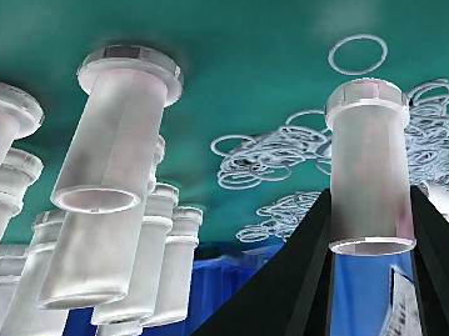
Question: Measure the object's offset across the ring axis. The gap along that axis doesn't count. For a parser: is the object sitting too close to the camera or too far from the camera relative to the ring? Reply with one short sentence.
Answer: It is too far from the camera.

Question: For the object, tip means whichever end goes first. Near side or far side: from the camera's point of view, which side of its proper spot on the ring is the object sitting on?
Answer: Far side

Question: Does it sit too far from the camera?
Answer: Yes.

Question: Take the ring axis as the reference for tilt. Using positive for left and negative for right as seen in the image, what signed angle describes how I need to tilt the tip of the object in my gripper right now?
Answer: 9°
